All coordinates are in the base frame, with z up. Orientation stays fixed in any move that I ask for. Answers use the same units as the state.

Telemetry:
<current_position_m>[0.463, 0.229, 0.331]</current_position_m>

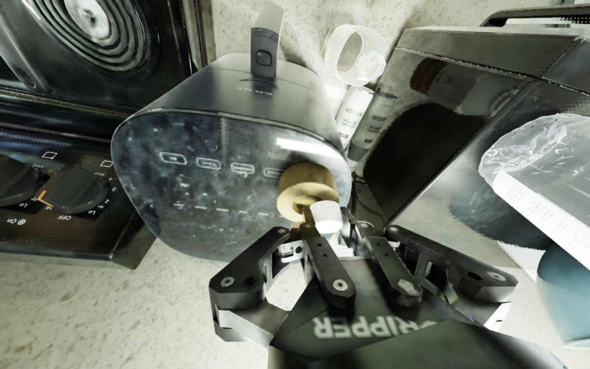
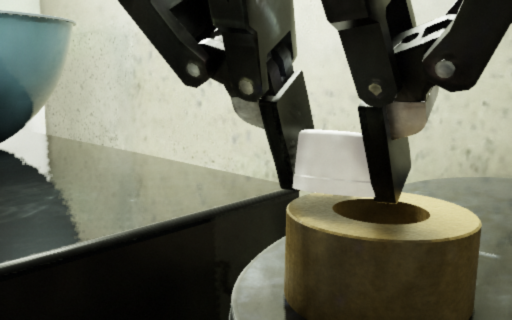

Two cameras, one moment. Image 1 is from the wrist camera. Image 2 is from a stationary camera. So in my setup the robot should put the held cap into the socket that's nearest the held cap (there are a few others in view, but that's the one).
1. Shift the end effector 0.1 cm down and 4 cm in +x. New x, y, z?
[0.503, 0.229, 0.330]
